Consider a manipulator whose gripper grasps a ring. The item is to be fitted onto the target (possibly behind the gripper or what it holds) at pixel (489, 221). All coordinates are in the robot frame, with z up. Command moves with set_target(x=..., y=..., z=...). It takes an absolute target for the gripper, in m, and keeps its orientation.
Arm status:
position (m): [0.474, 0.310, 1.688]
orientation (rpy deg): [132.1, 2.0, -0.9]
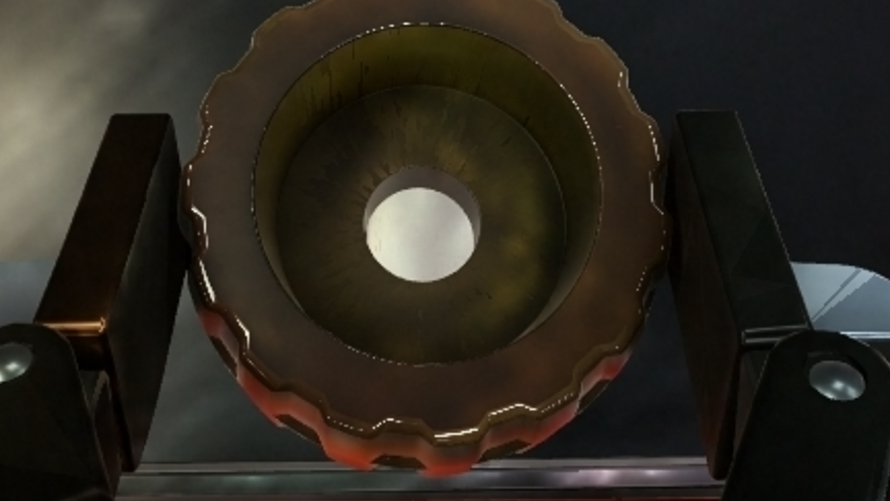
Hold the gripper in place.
set_target(x=0.474, y=0.310, z=1.688)
